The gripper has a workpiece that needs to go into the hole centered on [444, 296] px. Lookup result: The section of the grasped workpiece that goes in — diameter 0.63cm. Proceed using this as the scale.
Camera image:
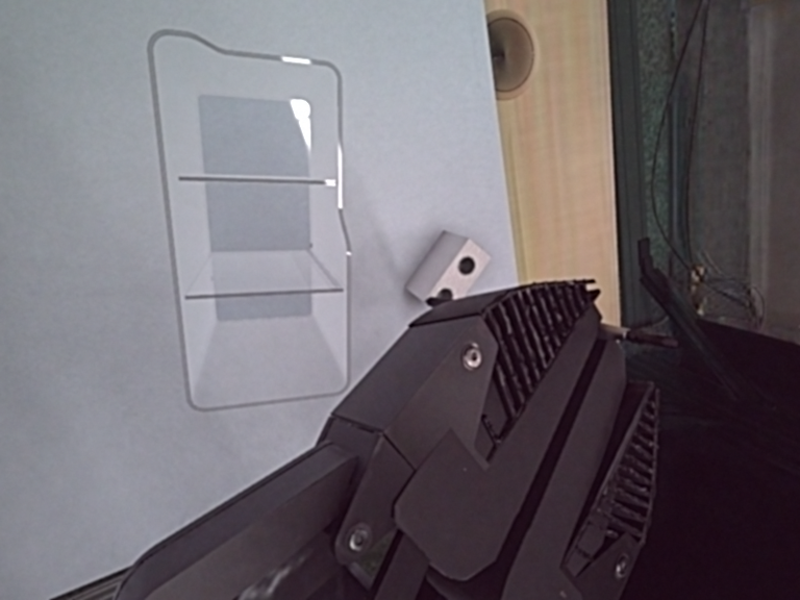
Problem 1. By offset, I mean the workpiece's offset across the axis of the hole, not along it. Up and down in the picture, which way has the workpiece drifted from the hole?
Down
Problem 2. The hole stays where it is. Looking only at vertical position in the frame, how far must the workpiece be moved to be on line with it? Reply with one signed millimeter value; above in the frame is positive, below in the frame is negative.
+1.7 mm
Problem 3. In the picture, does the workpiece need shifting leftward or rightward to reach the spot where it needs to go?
It needs shifting rightward.
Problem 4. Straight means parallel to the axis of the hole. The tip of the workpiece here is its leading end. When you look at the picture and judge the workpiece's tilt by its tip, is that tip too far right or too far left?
The tip is too far left.
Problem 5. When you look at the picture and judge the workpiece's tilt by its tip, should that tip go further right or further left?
The tip should go further right.
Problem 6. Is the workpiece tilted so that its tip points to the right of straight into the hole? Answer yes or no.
no
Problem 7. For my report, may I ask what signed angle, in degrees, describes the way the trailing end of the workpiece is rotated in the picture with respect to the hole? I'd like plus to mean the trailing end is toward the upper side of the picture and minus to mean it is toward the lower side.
+12°
